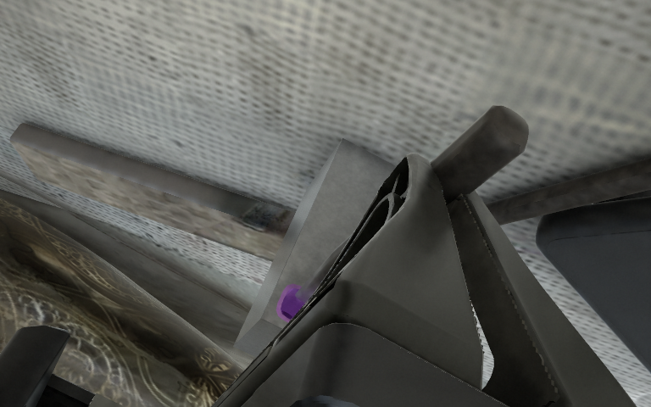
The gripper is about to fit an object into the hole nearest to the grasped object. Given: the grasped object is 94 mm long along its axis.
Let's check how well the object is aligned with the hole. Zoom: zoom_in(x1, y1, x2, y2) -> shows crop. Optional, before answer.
zoom_in(270, 270, 370, 370)
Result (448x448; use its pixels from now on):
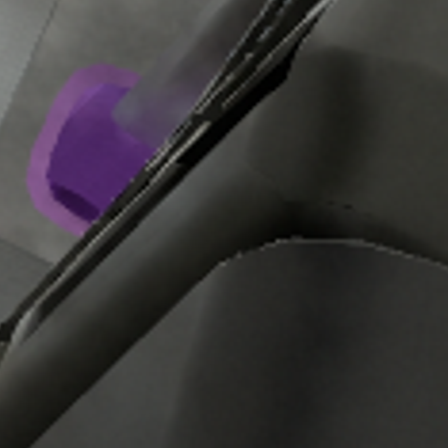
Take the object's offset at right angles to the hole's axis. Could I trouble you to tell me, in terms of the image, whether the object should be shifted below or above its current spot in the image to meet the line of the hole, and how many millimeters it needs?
Below, 1.4 mm
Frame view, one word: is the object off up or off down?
up
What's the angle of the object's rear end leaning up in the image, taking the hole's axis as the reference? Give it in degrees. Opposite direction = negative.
7
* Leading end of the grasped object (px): (157, 133)
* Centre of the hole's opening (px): (126, 162)
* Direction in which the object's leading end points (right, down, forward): [-0.43, 0.46, 0.78]
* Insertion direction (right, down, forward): [-0.30, 0.37, 0.88]
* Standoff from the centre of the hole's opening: 2.6 mm
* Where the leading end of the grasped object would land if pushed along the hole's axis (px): (146, 143)
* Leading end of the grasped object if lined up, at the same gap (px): (137, 153)
